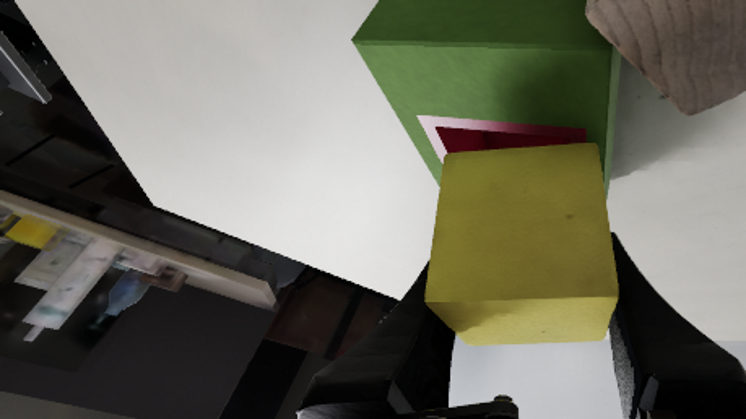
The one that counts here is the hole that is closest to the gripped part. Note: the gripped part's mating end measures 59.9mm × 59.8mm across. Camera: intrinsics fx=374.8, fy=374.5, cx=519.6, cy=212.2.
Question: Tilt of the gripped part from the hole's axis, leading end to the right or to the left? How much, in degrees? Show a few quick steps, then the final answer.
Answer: Leading end at [526, 191]
50 mm back along its center line: [527, 299]
If it were straight, that would be at [496, 297]
The difference has a component of 30.0 px to the right
At about 2.59 px/mm, that's 30.0 / 2.59 = 11.6 mm
Its tail end leans asin(11.6 / 50) = 13° that way, so its leading end points to the left
=> left, 13 degrees

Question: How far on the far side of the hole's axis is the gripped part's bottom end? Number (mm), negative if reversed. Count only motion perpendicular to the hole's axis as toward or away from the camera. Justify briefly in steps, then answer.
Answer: Leading end at [526, 191], hole at [511, 174]
Gap along the axis ≈ 11.6 mm
Pushed straight in, it lands at [532, 171]
Its miss has a component of 9.3 px nearer to the camera
Scale that way ≈ 1.17 px/mm
Offset = 9.3 / 1.17 = 7.9 mm
=> -7.9

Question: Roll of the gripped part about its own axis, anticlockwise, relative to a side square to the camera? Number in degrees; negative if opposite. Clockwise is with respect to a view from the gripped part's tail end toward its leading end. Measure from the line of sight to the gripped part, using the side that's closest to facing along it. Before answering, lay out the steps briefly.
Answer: Across its leading end, its midline runs from [461, 195] to [593, 187]
Square to the camera, that would run from [460, 192] to [592, 190]
So it's rolled about 5° anticlockwise
=> 5

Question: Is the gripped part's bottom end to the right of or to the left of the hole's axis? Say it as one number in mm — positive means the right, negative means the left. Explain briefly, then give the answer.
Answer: Leading end at [526, 191], hole at [511, 174]
Gap along the axis ≈ 11.6 mm
Pushed straight in, it lands at [532, 171]
Its miss has a component of 18.9 px to the right
Scale that way ≈ 2.11 px/mm
Offset = 18.9 / 2.11 = 9.0 mm
=> 9.0

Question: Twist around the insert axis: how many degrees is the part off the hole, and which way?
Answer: 2°, clockwise

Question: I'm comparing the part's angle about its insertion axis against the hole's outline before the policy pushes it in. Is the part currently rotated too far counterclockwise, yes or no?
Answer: No.

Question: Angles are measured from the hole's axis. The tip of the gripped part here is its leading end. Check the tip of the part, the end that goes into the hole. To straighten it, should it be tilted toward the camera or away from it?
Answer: Toward the camera
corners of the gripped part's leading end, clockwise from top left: [443, 153], [597, 141], [589, 221], [474, 227]
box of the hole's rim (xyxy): [433, 125, 575, 214]
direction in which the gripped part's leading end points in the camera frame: [0.00, -0.85, 0.53]
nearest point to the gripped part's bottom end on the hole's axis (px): [505, 194]
